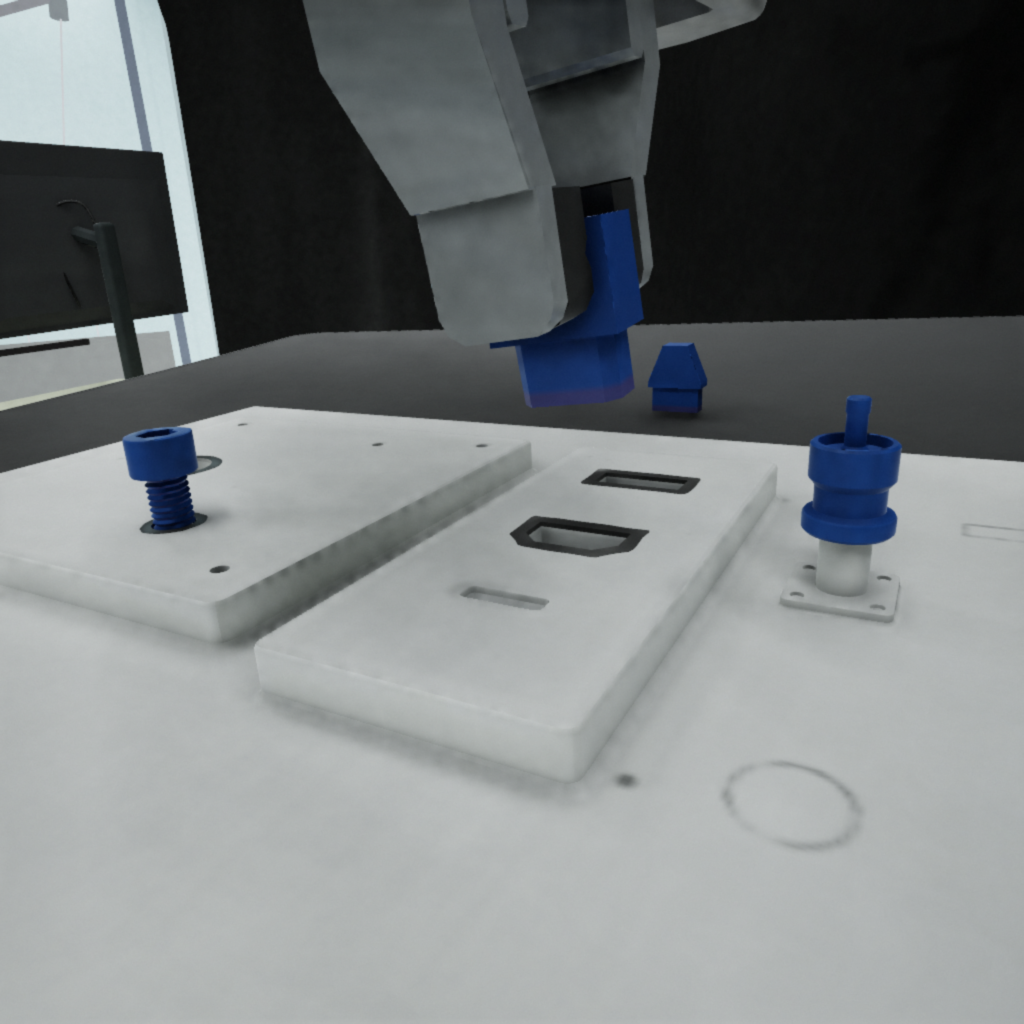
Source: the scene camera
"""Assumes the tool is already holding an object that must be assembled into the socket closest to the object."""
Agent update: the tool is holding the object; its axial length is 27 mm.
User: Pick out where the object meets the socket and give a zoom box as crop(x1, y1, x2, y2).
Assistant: crop(380, 310, 790, 720)
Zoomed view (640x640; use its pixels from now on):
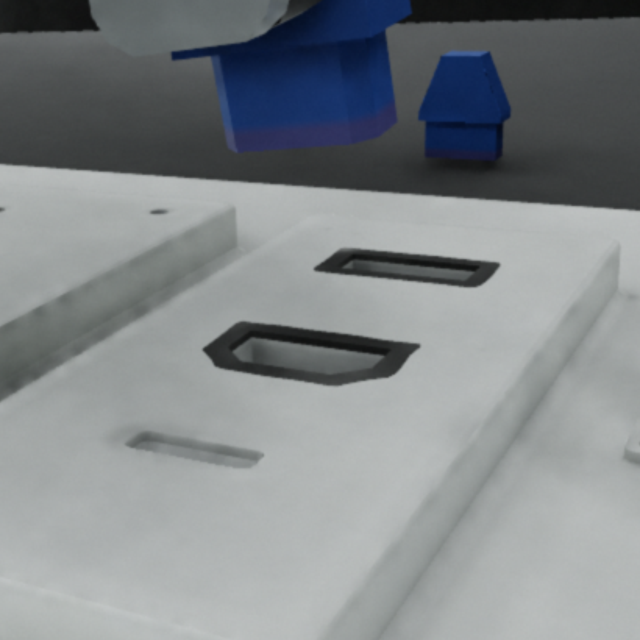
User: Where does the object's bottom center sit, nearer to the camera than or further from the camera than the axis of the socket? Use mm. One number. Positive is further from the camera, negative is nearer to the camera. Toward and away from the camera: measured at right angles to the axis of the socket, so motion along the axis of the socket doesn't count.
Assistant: -9.3
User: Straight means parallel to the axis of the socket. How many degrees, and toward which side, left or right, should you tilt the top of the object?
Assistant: 8.0 degrees, right
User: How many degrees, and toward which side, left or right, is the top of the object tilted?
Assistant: 8.0 degrees, left
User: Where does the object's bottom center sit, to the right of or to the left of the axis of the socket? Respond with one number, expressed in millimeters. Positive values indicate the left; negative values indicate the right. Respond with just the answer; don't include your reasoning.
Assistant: -1.1
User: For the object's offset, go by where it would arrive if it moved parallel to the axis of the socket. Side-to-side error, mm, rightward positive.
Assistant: 1.1 mm
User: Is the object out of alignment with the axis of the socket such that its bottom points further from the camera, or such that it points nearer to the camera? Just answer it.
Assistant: further
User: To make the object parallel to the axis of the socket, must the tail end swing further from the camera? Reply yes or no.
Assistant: yes
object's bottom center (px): [308, 138]
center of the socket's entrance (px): [302, 353]
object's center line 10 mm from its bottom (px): [292, 41]
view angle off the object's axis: 77.5°
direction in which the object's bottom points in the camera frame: [0.19, 0.92, 0.34]
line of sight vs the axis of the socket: 69.1°
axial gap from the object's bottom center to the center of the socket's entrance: 27.2 mm
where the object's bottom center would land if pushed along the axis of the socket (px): [312, 383]
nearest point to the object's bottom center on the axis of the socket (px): [297, 122]
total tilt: 8.2°
